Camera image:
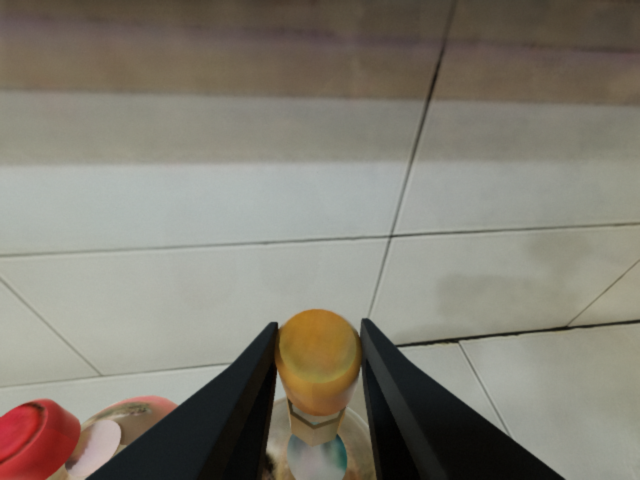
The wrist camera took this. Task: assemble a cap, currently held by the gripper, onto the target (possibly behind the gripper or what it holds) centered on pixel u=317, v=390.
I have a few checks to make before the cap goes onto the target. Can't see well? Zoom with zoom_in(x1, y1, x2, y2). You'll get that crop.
zoom_in(200, 280, 390, 470)
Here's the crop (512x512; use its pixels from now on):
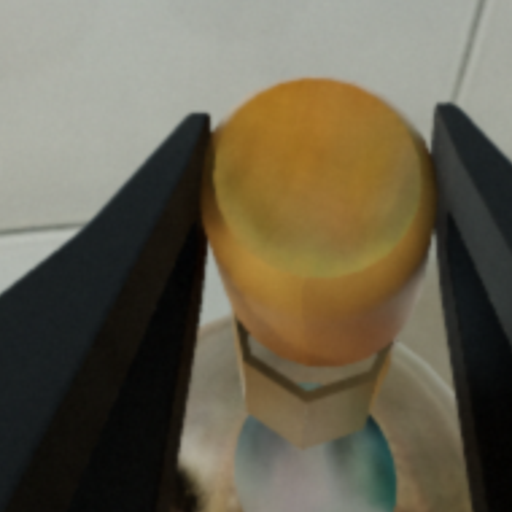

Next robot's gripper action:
Tilt the cap's rear end 3 degrees farther from the camera, pivoting on its bottom. Move the cap 6 mm closer to the camera. Then guide it straight on.

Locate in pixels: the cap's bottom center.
(322, 250)

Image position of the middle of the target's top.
(317, 298)

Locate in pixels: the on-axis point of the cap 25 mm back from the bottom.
(328, 180)

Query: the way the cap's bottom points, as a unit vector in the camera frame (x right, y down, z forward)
[-0.03, 0.72, 0.69]

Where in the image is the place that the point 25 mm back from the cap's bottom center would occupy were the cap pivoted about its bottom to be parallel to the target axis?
(329, 171)

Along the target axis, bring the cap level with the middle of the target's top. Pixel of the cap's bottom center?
(321, 258)

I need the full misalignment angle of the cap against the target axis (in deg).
3 degrees
